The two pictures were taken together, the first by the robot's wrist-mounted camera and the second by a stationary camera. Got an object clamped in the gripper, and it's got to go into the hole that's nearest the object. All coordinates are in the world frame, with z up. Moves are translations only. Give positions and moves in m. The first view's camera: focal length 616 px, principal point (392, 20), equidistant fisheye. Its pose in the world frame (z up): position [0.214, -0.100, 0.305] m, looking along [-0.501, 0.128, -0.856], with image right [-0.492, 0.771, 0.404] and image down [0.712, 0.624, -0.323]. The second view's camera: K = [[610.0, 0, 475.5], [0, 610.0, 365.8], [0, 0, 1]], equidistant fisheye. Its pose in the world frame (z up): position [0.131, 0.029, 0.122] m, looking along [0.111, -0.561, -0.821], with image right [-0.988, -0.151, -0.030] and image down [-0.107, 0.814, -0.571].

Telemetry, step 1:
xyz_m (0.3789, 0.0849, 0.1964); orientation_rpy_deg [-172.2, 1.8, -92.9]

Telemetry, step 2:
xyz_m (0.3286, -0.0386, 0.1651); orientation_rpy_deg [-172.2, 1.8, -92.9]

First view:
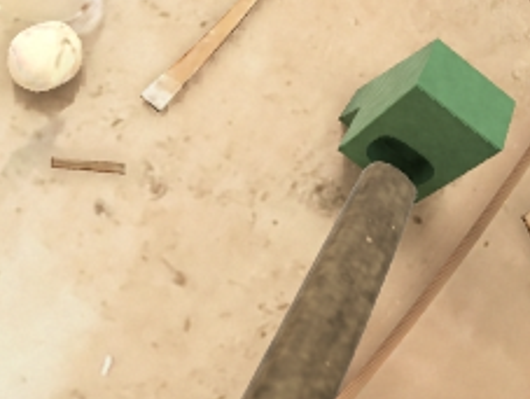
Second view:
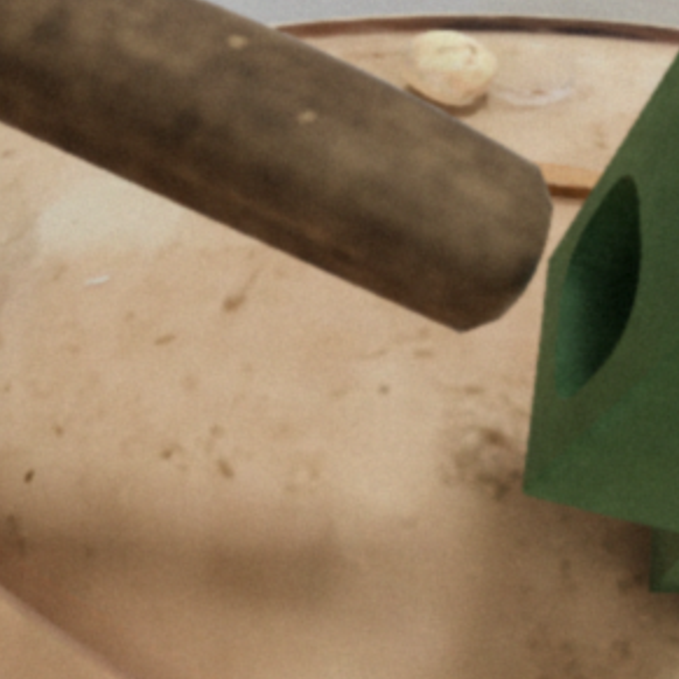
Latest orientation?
[-172.2, 1.8, -92.9]

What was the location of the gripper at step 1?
(0.3789, 0.0849, 0.1964)
